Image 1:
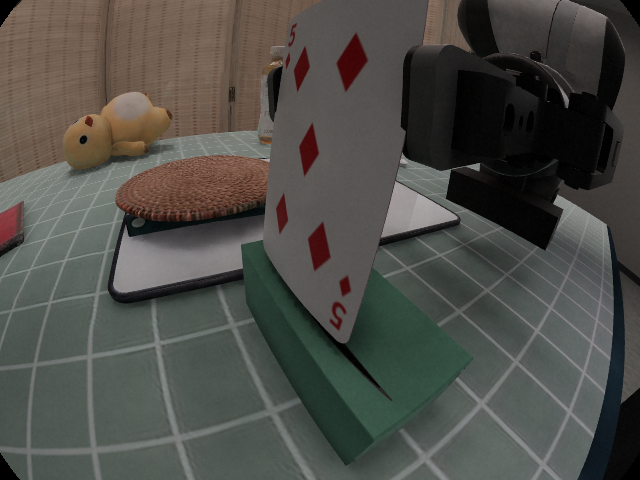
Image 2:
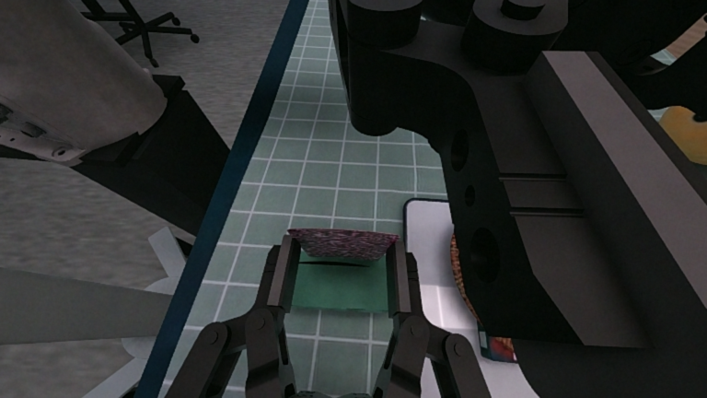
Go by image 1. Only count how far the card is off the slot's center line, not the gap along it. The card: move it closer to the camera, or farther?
Closer

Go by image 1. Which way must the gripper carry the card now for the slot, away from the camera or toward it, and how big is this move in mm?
Toward the camera, 7.9 mm.

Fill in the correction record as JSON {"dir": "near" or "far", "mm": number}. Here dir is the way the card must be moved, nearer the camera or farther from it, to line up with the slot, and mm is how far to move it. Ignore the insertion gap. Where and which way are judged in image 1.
{"dir": "near", "mm": 7.9}

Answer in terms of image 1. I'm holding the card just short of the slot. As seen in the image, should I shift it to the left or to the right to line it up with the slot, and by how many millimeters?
To the right, 9.2 mm

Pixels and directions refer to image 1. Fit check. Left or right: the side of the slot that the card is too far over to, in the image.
Left

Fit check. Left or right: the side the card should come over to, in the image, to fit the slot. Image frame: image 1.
Right

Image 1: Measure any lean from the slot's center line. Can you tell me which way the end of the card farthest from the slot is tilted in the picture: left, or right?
Right

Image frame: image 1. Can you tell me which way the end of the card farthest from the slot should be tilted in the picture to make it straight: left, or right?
Left

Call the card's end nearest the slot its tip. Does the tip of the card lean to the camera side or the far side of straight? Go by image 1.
It leans to the camera side, by 6°.

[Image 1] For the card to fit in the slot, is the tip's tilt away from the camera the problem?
No
